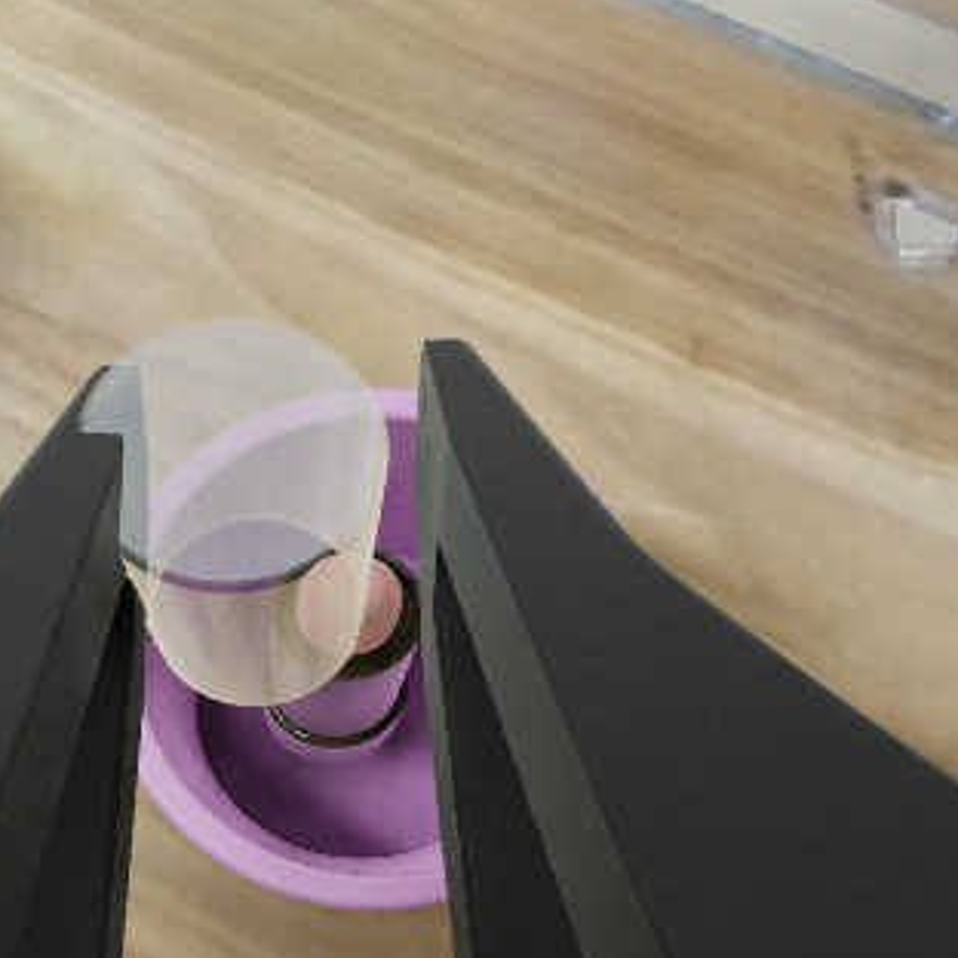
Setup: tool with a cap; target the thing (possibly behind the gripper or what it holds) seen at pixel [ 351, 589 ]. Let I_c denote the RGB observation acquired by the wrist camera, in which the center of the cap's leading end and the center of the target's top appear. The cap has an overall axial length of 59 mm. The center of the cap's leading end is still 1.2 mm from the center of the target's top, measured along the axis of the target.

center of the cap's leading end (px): x=256, y=611
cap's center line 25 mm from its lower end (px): x=252, y=558
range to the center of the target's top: 16.1 cm
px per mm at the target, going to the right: 10.2
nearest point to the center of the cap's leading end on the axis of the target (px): x=351, y=586
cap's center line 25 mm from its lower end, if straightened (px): x=256, y=547
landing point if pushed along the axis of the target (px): x=256, y=614

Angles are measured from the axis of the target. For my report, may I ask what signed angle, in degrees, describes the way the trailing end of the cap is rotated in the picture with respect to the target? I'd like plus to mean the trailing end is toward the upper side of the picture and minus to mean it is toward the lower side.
-2°

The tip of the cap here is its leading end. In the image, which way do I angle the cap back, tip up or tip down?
Tip down

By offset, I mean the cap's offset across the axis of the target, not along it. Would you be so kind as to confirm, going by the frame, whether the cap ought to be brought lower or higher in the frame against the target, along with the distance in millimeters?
Higher, 3 mm

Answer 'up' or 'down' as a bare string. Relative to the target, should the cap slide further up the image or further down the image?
up
